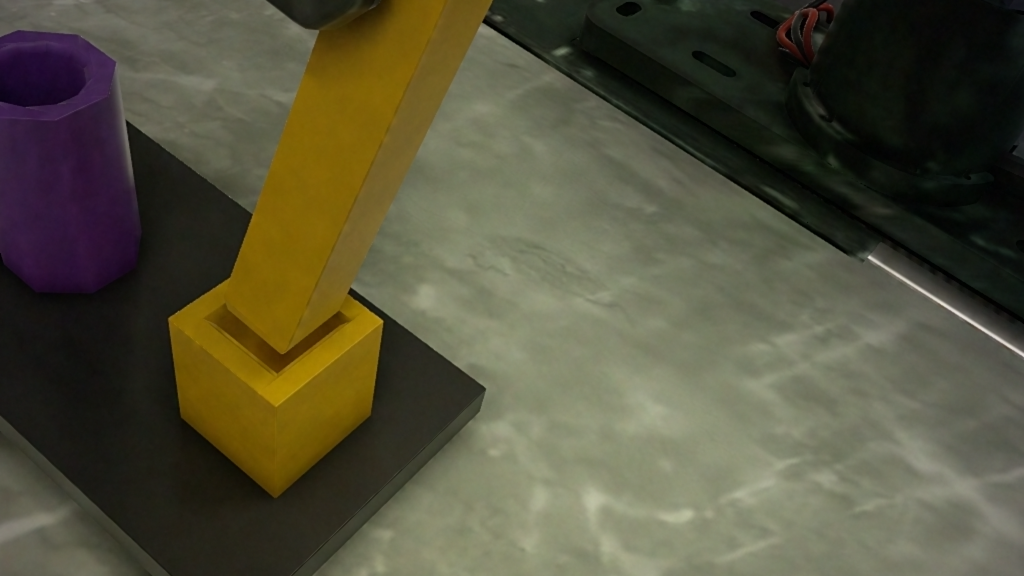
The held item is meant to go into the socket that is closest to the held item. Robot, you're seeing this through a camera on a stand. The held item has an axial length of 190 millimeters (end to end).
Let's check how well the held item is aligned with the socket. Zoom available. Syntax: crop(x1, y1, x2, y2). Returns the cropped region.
crop(80, 70, 500, 490)
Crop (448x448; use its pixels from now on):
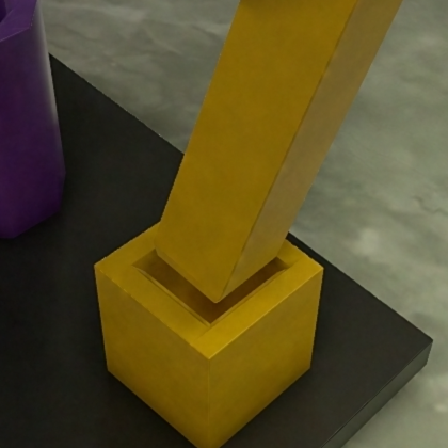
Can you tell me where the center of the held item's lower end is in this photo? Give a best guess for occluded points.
(211, 260)
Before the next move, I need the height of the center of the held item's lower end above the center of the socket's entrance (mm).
4.0
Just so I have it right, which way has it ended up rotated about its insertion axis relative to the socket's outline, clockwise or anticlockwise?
Anticlockwise
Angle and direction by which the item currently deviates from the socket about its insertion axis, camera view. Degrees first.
5.1° counterclockwise
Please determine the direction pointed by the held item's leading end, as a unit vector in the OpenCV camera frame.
[-0.43, 0.63, 0.65]
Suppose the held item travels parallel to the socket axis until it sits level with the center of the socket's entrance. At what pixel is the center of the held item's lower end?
(211, 276)
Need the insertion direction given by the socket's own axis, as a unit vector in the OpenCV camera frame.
[-0.19, 0.66, 0.73]
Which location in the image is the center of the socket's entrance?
(211, 265)
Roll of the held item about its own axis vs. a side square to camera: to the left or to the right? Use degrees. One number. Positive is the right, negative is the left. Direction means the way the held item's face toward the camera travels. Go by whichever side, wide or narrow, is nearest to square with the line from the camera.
-23.9
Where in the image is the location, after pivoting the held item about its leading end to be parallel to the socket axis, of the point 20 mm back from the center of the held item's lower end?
(211, 172)
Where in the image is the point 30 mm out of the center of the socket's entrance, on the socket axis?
(212, 131)
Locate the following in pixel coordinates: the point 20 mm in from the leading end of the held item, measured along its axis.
(247, 177)
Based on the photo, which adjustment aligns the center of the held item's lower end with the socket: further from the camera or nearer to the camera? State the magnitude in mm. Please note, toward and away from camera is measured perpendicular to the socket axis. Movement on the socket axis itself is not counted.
2.2 mm further
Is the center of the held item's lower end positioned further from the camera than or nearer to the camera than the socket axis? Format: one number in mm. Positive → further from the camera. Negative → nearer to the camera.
-2.2
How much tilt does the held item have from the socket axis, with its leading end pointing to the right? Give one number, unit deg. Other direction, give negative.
-14.5
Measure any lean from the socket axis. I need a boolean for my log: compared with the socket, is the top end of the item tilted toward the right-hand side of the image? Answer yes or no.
yes
